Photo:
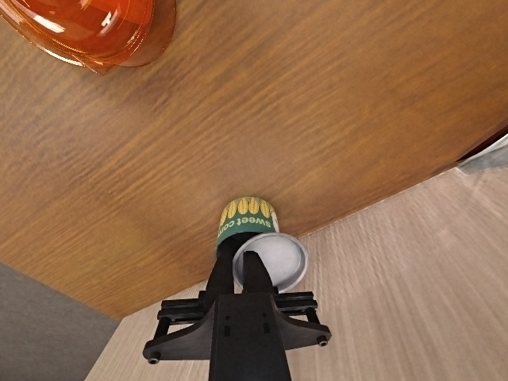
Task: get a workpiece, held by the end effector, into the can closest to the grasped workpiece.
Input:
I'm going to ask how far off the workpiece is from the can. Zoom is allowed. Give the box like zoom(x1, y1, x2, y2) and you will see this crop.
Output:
zoom(190, 160, 390, 360)
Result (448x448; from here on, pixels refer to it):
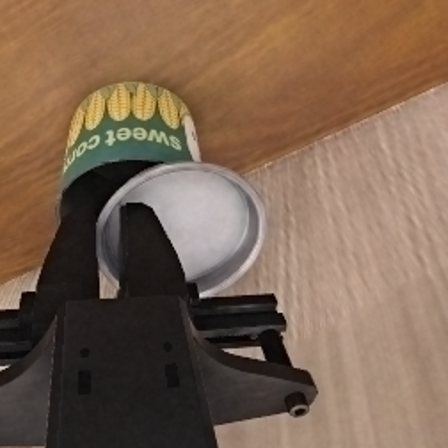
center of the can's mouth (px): (133, 214)
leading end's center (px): (177, 223)
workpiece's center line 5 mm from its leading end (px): (180, 232)
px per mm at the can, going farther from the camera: 1.6
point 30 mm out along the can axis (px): (134, 280)
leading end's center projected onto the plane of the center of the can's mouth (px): (175, 205)

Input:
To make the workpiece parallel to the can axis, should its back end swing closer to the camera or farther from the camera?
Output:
farther

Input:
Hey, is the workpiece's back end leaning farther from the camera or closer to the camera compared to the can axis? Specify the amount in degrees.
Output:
9° closer

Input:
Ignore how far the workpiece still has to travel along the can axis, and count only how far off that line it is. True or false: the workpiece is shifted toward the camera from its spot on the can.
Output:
True

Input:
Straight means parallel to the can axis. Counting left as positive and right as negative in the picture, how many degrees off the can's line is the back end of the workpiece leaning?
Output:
-6°

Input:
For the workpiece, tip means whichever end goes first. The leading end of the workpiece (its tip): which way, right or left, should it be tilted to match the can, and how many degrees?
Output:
Right, 6°
